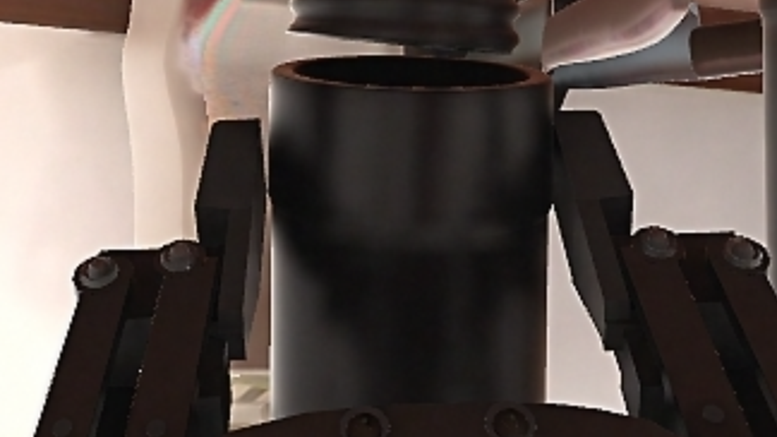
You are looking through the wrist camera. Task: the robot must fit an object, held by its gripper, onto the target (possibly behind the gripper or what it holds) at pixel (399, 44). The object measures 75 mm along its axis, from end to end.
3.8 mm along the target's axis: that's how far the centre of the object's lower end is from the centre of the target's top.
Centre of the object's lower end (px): (410, 70)
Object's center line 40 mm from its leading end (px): (407, 343)
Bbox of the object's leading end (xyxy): [270, 54, 551, 91]
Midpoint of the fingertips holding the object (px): (407, 167)
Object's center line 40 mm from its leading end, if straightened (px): (389, 351)
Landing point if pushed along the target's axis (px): (412, 45)
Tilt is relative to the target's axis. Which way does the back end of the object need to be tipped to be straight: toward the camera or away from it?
The back end needs to be tipped toward the camera.
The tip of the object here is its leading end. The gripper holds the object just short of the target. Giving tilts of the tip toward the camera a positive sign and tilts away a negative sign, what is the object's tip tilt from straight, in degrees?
+7°
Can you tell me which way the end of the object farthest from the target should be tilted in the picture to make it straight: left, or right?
Left
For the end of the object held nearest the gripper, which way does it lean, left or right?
right
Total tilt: 8 deg
